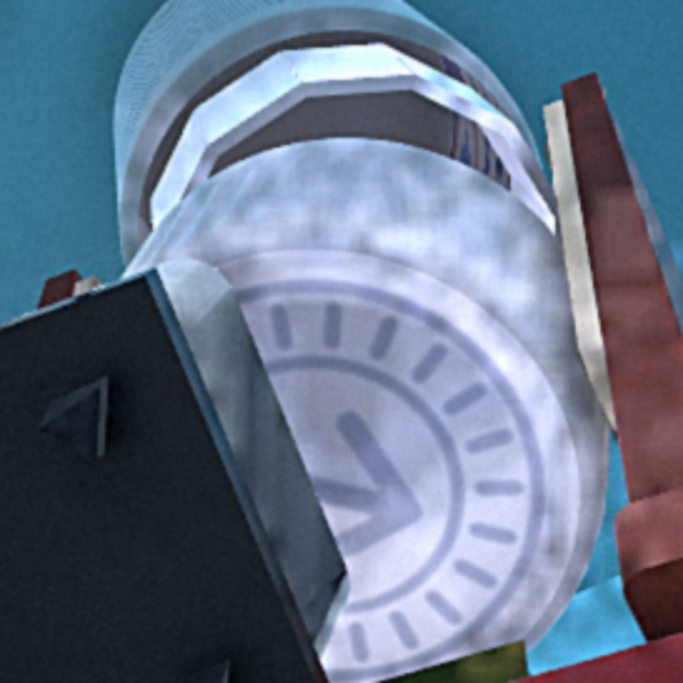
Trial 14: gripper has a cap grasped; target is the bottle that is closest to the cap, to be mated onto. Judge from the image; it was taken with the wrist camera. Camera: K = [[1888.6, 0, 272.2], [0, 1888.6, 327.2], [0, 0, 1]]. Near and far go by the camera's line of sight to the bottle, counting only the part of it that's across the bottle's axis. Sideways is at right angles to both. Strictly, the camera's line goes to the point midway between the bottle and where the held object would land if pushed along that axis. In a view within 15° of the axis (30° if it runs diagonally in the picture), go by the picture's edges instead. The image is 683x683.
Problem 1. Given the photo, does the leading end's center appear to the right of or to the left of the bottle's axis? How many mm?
left, 4.8 mm

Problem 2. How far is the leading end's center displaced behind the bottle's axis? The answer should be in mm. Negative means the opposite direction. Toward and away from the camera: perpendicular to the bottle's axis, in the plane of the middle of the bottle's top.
5.7

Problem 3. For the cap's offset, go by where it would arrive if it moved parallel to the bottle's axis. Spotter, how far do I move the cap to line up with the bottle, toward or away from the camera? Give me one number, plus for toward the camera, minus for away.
+5.7 mm

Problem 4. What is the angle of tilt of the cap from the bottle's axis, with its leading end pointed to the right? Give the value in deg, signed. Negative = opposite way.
15
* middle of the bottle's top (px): [366, 284]
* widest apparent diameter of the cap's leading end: 500 px
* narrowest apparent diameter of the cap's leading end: 457 px
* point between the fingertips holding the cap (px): [356, 276]
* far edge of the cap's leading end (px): [453, 586]
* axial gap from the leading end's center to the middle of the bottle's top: 6.9 mm
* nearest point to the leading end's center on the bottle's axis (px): [377, 304]
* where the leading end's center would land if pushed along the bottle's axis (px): [346, 356]
